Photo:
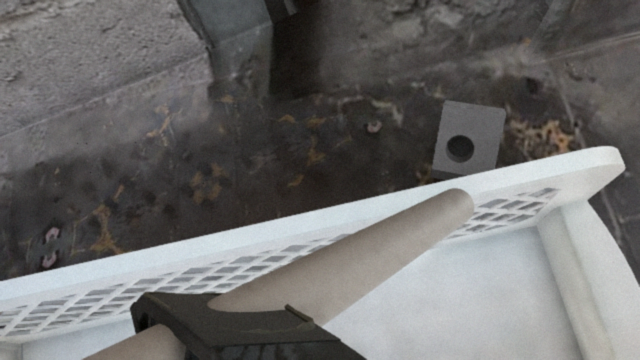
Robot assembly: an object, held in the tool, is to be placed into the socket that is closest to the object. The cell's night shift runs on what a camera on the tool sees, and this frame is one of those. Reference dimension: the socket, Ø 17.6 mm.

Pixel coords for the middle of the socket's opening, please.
[459, 149]

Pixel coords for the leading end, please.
[455, 206]

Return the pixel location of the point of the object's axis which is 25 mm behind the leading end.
[438, 216]

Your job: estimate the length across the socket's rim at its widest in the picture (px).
29

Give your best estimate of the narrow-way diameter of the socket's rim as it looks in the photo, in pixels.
27

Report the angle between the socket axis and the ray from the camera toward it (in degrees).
10

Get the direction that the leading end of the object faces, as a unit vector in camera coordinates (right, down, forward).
[0.48, -0.12, 0.87]

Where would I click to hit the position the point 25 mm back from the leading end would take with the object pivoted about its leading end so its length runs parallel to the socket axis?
[453, 224]

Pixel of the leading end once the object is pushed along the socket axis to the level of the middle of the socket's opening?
[463, 153]

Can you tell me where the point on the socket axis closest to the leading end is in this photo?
[450, 198]

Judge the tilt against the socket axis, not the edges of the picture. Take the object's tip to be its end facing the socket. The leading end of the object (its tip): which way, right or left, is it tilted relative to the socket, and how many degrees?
Right, 13°

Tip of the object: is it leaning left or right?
Right.

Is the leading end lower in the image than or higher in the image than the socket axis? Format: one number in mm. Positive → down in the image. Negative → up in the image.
3.0

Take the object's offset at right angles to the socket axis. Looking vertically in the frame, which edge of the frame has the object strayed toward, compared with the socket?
The bottom edge

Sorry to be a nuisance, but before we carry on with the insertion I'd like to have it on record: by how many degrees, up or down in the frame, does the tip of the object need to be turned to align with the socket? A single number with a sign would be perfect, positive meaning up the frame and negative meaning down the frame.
+5°

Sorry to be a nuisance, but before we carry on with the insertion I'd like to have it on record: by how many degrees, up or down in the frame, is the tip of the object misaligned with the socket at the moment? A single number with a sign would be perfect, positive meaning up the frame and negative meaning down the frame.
-5°

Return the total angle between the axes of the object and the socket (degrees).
14
